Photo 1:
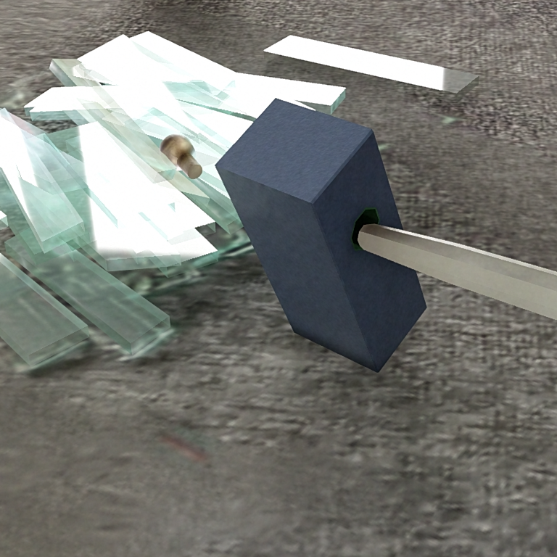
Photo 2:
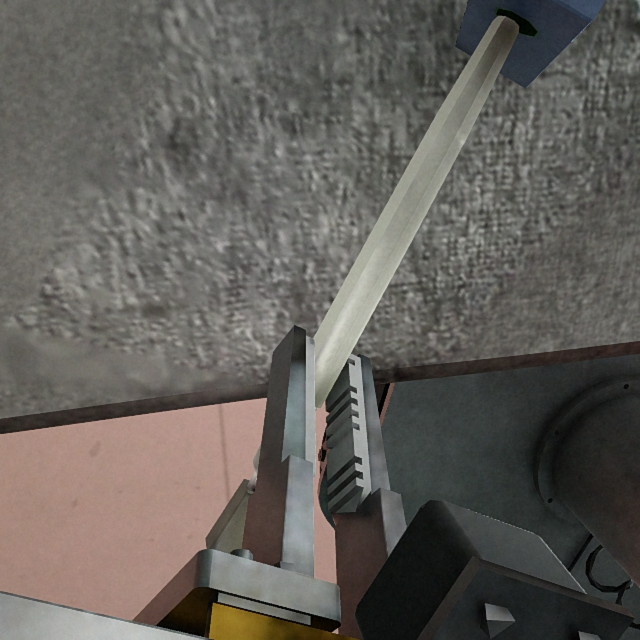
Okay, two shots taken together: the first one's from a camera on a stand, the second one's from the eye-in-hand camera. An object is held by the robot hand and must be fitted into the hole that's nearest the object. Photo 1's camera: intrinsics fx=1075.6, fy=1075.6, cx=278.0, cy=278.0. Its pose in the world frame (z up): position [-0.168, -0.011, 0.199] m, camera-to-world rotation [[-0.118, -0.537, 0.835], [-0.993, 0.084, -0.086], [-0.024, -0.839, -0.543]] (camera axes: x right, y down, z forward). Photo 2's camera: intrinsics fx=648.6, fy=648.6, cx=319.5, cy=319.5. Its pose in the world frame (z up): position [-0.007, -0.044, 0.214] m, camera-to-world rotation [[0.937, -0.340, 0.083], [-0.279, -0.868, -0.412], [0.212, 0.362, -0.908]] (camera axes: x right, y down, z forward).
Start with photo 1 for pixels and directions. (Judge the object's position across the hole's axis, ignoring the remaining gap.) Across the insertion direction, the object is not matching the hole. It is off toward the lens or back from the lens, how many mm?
Toward the lens, 0.7 mm.
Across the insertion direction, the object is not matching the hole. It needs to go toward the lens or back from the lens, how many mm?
Back from the lens, 0.7 mm.
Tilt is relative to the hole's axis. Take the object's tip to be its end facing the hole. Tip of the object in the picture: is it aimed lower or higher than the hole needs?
lower
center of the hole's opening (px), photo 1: [365, 228]
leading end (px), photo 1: [364, 235]
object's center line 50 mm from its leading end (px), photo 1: [535, 288]
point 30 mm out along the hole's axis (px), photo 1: [461, 266]
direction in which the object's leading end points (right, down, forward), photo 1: [-0.77, -0.28, 0.57]
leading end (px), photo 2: [508, 22]
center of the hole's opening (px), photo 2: [516, 22]
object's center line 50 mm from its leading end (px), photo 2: [408, 205]
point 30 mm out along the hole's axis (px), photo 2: [449, 132]
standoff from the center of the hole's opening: 0.8 mm
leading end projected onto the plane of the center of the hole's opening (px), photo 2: [510, 19]
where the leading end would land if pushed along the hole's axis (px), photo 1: [361, 234]
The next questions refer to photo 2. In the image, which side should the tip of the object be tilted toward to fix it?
Right
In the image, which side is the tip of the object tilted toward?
Left
